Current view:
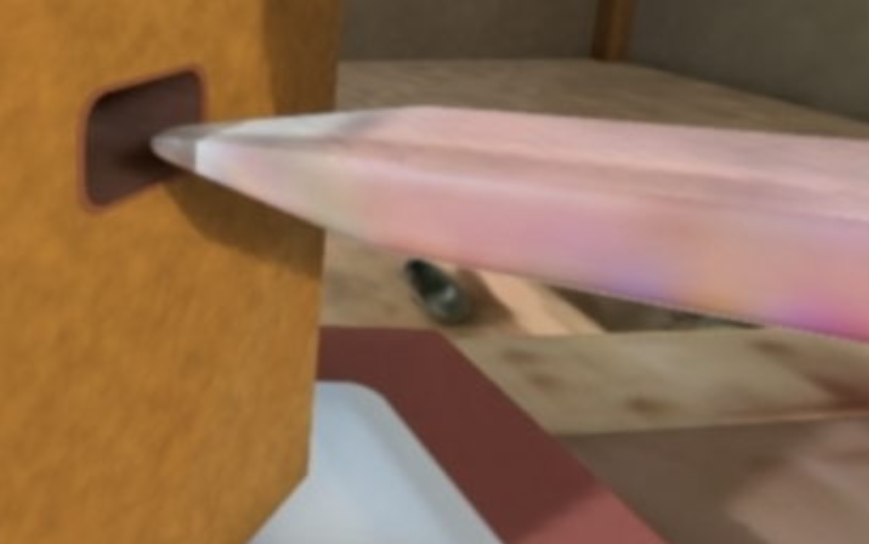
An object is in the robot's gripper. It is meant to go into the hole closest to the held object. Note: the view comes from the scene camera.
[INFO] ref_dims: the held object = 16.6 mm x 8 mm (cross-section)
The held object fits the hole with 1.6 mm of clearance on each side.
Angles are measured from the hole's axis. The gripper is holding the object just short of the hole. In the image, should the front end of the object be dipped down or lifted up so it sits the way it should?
up
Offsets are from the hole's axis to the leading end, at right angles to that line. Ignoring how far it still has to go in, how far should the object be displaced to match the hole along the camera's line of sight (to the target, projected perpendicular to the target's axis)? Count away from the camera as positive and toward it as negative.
+2 mm
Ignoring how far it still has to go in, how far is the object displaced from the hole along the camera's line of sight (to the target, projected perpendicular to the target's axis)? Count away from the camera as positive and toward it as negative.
-2 mm
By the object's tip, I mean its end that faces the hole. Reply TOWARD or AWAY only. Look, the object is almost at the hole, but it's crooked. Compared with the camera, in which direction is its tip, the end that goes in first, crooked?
TOWARD
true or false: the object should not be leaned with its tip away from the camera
false
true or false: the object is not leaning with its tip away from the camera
true
